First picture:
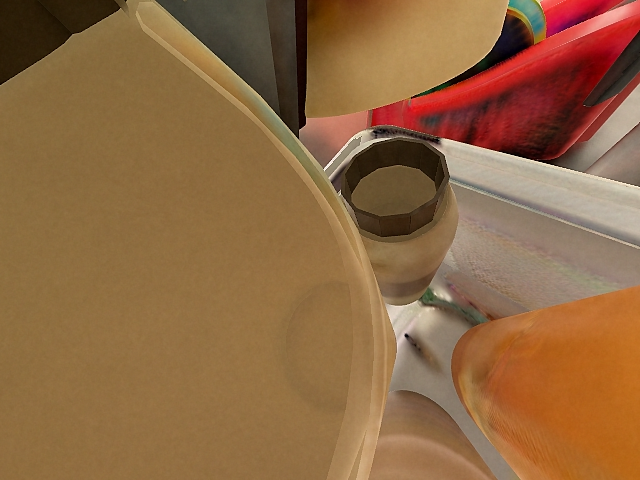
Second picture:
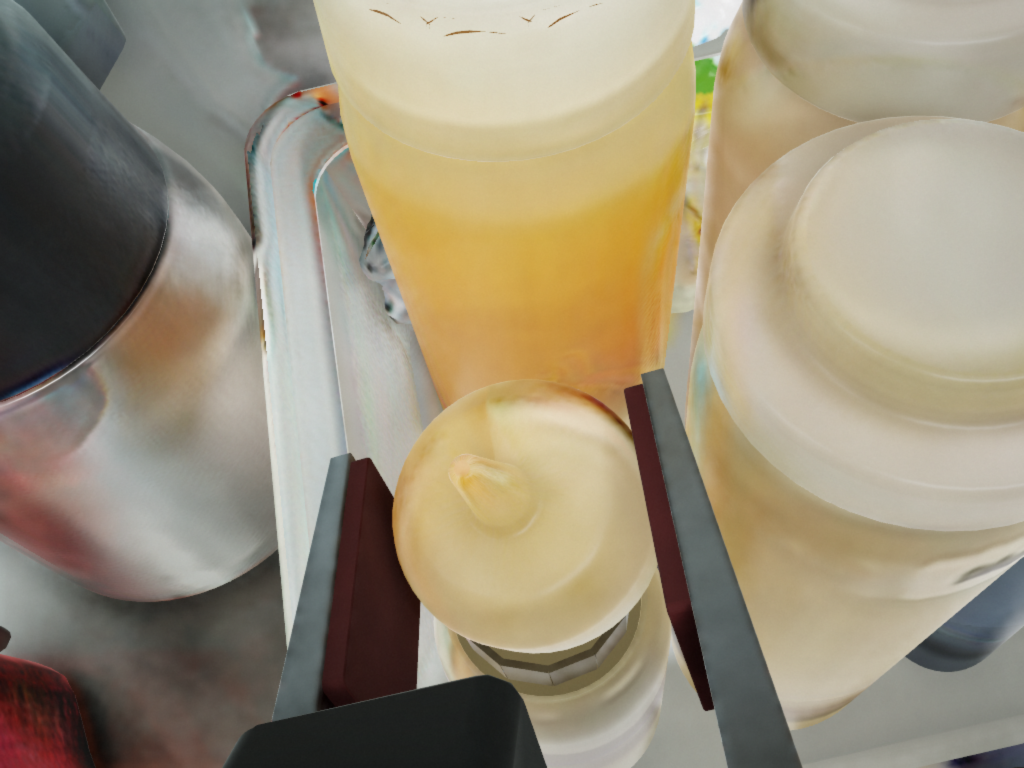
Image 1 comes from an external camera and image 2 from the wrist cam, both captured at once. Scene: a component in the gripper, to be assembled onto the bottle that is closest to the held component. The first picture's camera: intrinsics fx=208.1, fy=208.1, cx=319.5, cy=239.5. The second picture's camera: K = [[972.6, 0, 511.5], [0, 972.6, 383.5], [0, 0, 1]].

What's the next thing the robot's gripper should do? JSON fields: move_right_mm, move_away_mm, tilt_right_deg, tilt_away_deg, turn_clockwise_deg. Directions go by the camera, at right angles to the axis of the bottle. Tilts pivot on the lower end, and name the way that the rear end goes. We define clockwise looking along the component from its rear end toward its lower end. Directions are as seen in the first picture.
{"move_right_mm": 2.7, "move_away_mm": 1.5, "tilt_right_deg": 0, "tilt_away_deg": -13, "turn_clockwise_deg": 0}
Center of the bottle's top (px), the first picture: (390, 175)
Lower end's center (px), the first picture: (371, 70)
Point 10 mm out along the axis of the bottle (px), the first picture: (389, 153)
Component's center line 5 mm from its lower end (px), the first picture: (369, 39)
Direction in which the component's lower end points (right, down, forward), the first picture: [0.29, 0.61, 0.74]
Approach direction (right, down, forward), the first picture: [0.32, 0.42, 0.85]
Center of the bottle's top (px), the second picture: (539, 578)
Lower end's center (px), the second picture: (538, 521)
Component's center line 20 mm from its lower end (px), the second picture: (506, 499)
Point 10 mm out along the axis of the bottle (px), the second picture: (534, 563)
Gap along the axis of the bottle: 35.0 mm
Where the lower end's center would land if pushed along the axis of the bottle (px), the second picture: (554, 581)
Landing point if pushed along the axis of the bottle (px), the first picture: (382, 179)
